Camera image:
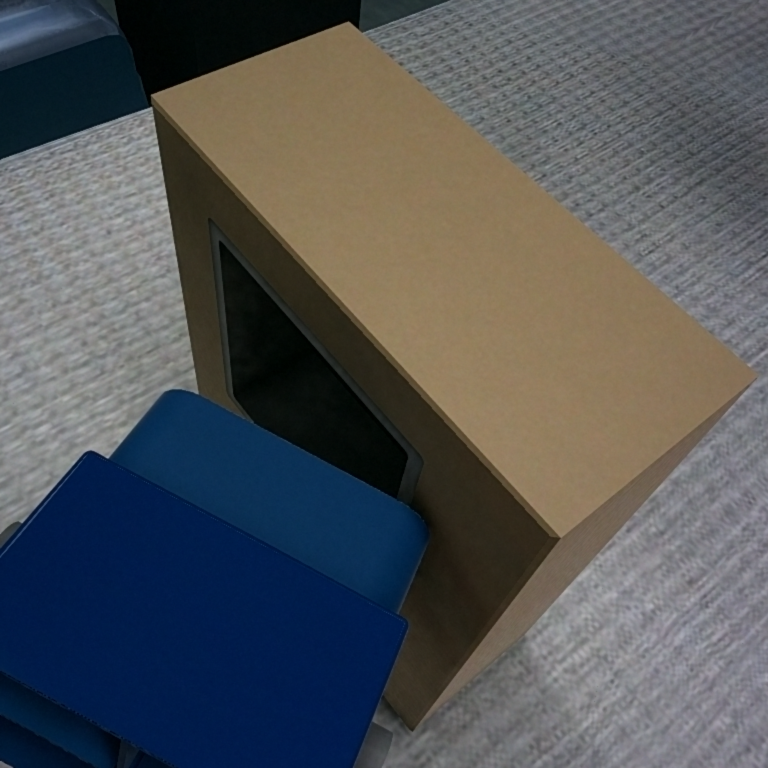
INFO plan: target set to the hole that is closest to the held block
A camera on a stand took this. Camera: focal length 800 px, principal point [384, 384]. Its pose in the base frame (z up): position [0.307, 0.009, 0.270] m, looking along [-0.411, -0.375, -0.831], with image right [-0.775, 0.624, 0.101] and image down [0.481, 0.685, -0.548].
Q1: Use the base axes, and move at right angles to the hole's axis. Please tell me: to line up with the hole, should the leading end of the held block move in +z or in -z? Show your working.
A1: Move down in the image ≈ -15.6 mm, along [0.00, 0.92, -0.39]
Move away from the camera ≈ 3.7 mm, along [0.00, -0.39, -0.92]
z: -15.6 × -0.39 + 3.7 × -0.92 = 2.7 mm
Answer: +z

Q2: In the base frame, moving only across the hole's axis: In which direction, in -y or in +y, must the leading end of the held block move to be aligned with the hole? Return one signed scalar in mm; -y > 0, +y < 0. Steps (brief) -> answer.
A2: Move down in the image ≈ -15.6 mm, along [0.00, 0.92, -0.39]
Move away from the camera ≈ 3.7 mm, along [0.00, -0.39, -0.92]
y: -15.6 × 0.92 + 3.7 × -0.39 = -15.8 mm
Answer: +15.8

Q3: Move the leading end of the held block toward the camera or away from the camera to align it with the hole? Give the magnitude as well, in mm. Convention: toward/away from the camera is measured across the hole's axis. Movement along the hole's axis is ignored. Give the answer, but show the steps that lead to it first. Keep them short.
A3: Leading end at [273, 521], hole at [302, 419]
Gap along the axis ≈ 19.2 mm
Pushed straight in, it lands at [343, 474]
Its miss has a component of 5.1 px toward the camera
Scale that way ≈ 1.37 px/mm
Offset = 5.1 / 1.37 = 3.7 mm
Answer: 3.7 mm away

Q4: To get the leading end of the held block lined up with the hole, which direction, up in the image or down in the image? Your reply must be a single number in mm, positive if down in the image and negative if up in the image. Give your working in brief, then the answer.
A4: Leading end at [273, 521], hole at [302, 419]
Gap along the axis ≈ 19.2 mm
Pushed straight in, it lands at [343, 474]
Its miss has a component of 68.3 px down in the image
Scale that way ≈ 4.37 px/mm
Offset = 68.3 / 4.37 = 15.6 mm
Answer: -15.6

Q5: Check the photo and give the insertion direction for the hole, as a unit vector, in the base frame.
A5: [-1.00, 0.00, 0.00]

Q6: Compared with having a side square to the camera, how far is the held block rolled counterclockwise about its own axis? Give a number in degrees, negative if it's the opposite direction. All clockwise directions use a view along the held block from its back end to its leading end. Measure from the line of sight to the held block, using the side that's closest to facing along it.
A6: +5

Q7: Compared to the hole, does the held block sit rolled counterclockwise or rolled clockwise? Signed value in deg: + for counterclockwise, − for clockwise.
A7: -5

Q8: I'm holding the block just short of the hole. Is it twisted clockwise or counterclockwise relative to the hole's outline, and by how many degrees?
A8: Clockwise, 5 degrees.

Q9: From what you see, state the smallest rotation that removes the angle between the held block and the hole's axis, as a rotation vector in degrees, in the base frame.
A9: [0, 9, -28]

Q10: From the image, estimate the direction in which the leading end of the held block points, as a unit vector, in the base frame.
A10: [-0.87, -0.46, -0.15]

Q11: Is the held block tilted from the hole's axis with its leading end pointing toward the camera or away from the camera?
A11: Away

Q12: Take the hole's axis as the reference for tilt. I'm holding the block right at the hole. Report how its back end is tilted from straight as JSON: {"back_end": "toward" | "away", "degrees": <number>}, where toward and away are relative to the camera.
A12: {"back_end": "toward", "degrees": 20}

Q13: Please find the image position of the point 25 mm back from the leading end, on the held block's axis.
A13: [214, 618]

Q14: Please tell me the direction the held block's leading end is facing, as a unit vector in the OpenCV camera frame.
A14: [0.37, -0.65, 0.66]

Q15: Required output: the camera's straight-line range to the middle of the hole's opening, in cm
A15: 18.6 cm

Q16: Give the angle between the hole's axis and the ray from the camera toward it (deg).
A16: 72

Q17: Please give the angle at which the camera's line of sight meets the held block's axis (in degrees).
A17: 61

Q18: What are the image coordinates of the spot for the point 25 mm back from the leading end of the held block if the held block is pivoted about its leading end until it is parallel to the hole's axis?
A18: [171, 588]
